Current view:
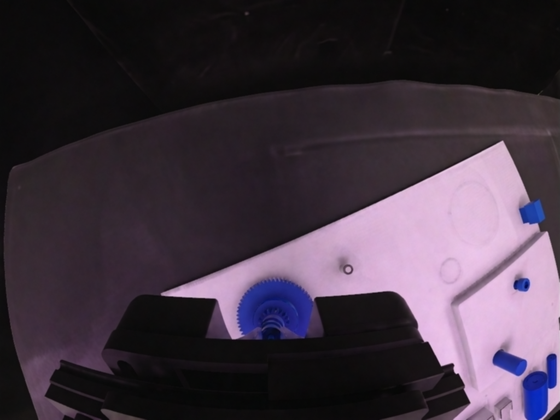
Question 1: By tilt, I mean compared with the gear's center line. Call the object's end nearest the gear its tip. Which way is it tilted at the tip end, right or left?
left
